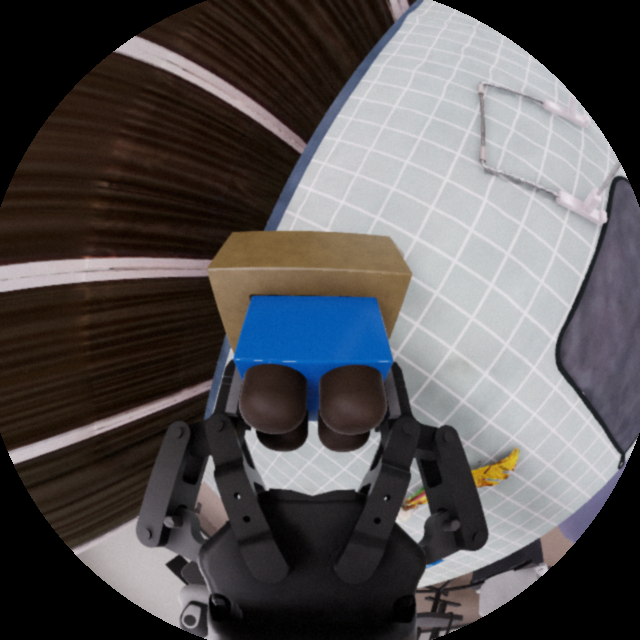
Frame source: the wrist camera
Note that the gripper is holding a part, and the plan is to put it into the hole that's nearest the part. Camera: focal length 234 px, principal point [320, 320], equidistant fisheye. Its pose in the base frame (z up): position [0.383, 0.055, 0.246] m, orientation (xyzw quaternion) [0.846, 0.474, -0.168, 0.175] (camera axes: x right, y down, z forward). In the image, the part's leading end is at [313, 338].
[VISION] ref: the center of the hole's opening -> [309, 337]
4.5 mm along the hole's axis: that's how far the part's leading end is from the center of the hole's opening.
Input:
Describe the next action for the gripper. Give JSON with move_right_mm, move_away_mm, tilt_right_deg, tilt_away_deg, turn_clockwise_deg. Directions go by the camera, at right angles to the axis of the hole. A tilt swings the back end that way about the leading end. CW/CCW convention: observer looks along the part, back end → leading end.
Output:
{"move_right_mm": -2.7, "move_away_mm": 4.2, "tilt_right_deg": 0, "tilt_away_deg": -1, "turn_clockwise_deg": 1}
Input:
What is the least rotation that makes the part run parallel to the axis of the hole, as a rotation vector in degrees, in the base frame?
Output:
[0, 0, 0]
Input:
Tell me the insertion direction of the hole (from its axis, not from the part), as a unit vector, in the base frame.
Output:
[-0.69, 0.00, -0.72]
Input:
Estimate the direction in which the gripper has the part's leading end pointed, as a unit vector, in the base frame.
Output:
[-0.69, 0.01, -0.72]
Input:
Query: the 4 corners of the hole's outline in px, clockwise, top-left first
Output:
[248, 294], [371, 297], [353, 367], [264, 365]
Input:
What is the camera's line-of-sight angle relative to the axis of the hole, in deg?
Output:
48.2 deg
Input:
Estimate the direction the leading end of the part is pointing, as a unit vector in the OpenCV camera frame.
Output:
[-0.01, -0.70, 0.71]
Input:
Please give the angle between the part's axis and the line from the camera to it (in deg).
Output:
48.9 deg
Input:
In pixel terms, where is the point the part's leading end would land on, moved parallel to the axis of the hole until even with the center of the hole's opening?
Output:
[313, 332]
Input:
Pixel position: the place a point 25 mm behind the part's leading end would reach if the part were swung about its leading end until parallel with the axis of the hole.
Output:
[313, 375]
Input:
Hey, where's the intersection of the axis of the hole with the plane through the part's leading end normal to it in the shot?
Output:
[309, 342]
